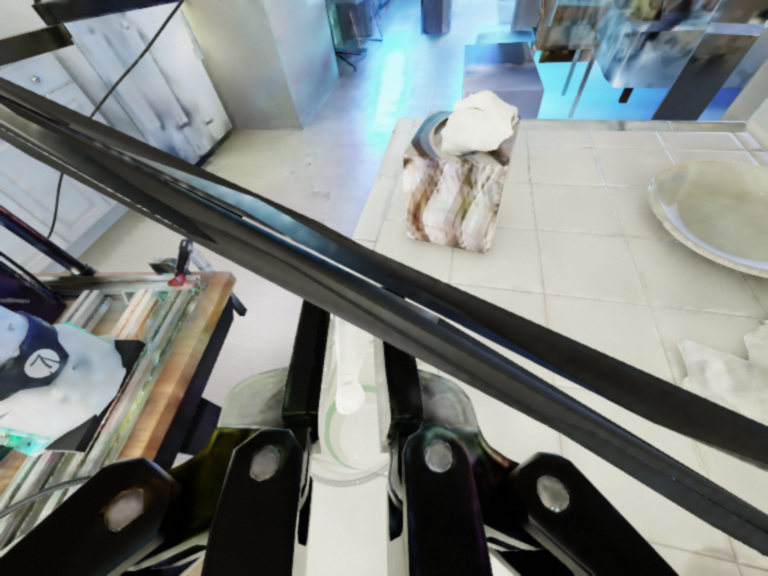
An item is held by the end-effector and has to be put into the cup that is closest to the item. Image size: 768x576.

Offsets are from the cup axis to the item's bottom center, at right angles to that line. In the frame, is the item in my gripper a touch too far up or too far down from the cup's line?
down
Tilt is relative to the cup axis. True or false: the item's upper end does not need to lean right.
true
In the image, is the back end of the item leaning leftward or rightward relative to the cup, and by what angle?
Rightward, 12°
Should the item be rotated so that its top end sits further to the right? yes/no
no
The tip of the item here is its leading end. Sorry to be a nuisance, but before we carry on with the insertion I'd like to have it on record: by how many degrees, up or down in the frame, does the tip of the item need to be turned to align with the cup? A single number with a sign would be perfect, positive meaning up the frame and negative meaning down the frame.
-2°
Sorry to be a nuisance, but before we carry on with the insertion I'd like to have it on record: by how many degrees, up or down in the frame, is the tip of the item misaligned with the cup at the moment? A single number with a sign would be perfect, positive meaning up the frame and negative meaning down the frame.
+2°
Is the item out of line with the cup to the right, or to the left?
left
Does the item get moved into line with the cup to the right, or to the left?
right
